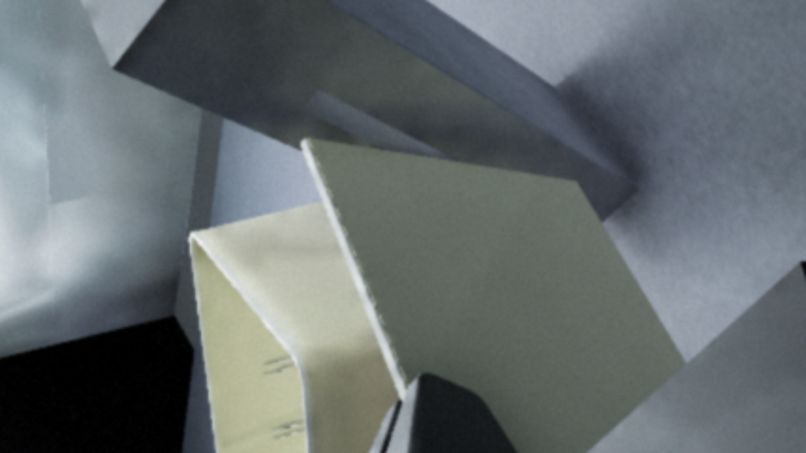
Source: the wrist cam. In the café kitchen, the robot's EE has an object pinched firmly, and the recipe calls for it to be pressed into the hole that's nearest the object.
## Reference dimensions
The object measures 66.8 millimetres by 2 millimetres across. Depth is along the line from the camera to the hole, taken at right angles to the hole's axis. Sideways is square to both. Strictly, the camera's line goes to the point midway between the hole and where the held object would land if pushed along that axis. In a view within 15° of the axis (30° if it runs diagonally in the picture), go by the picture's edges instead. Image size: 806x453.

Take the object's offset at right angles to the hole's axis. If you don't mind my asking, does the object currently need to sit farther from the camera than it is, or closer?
farther
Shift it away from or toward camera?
Away
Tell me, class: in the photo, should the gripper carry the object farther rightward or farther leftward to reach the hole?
It should carry it farther leftward.
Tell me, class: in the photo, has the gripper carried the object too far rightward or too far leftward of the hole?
It has carried it too far rightward.
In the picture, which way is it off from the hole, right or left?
right
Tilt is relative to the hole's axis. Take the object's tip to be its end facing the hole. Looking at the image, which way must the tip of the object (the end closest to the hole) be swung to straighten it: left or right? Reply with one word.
left
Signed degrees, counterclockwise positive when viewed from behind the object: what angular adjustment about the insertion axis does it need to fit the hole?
-18
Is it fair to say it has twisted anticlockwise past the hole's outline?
Yes
